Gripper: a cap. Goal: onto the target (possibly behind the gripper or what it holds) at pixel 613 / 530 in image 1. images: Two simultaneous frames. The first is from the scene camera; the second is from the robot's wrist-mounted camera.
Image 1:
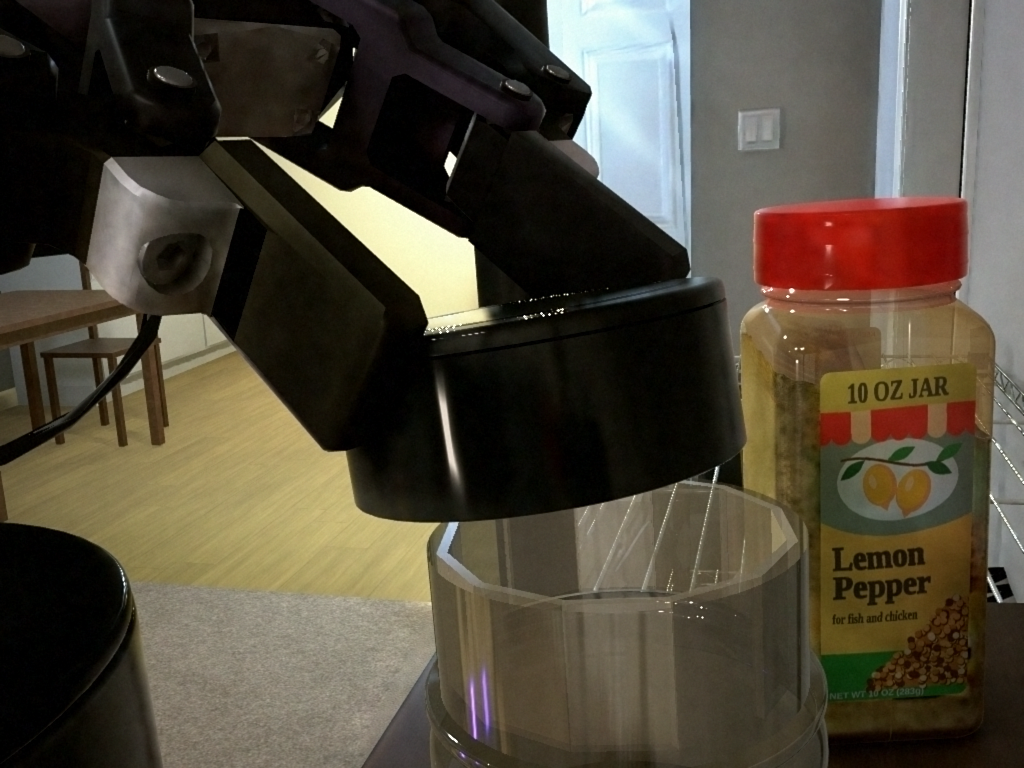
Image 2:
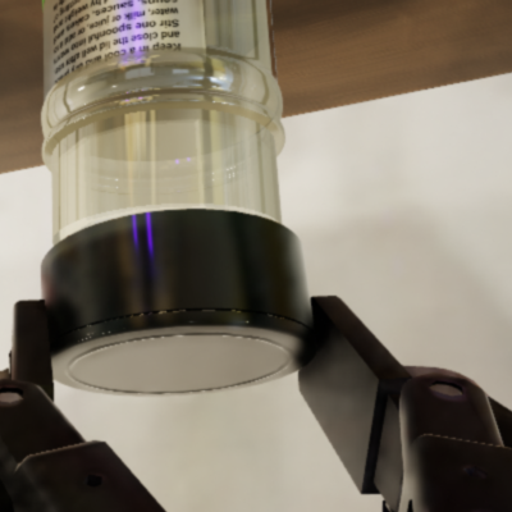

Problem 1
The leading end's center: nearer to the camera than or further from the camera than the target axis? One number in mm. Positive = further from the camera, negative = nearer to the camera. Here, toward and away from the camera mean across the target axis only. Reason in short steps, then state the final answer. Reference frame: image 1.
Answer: Image 1: leading end at (549, 465), target at (613, 530)
Image 2: leading end at (169, 265), target at (165, 240)
Let g be the gap along the axis, d the offset away from image 1's camera, and s the offset to the right in image 1
s ≈ -8.3 mm
In image 1 it looks 9.3 mm out along the axis: 0.94 g + 0.35 d + 0.01 s = 9.3
In image 2 it looks 0.5 mm across the axis (right is positive): 0.88 d + 0.48 s = 0.5
Solving: g = 8.1 mm, d = 5.1 mm
Answer: 5.1

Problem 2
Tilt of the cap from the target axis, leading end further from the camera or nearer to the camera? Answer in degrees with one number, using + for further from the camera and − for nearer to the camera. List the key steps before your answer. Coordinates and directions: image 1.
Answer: If it were straight, the cap would be seen about 73° from end-on
It's seen about 79° from end-on
Its back end leans 79 - 73 = 6° further from the camera, so its leading end points nearer to the camera
Answer: -6
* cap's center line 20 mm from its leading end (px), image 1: (525, 323)
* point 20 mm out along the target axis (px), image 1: (605, 386)
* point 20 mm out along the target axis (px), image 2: (169, 328)
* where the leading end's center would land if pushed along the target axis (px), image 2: (167, 228)
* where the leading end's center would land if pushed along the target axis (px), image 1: (552, 520)

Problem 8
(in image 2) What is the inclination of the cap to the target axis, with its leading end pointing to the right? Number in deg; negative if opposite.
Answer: -2

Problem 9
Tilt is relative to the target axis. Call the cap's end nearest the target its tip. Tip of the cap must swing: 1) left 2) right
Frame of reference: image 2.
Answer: 2

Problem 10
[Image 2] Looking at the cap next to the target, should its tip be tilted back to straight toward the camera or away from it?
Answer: Its tip should be tilted back toward the camera.

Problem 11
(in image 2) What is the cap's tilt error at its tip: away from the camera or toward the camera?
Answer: The tip is off by 7° away from the camera.
